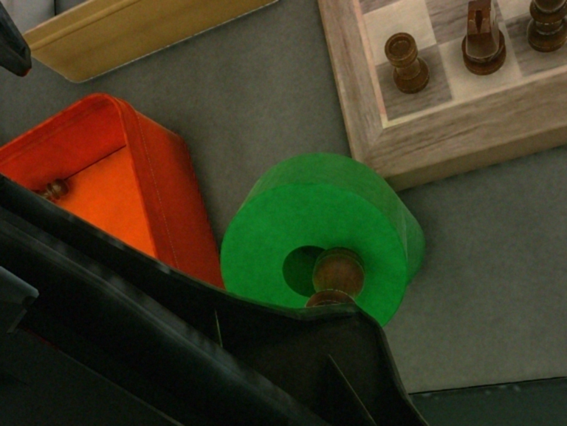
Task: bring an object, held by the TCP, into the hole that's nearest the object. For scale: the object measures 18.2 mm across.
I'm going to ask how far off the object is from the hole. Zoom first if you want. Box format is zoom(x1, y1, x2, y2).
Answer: zoom(220, 170, 420, 370)
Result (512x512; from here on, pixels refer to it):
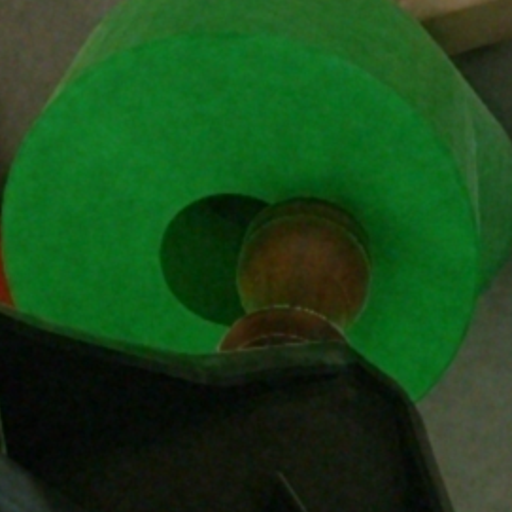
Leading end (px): (308, 253)
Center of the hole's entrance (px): (233, 261)
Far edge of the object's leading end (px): (295, 308)
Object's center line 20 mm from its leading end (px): (294, 328)
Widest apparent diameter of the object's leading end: 131 px
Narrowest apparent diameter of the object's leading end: 114 px
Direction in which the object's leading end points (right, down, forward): [0.18, -0.39, 0.90]
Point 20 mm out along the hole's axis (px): (213, 335)
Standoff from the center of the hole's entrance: 2 mm
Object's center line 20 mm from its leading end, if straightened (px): (295, 329)
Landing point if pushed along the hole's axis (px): (309, 247)
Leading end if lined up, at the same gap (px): (232, 267)
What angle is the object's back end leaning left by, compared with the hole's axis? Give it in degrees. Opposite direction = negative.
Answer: 0.3
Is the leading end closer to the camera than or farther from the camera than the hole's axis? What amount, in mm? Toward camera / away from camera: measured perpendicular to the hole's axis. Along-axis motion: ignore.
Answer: Closer, 5 mm
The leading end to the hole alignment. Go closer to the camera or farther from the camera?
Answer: Farther
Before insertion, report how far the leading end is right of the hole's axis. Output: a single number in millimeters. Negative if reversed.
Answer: 10
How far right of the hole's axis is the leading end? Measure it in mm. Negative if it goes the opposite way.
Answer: 10
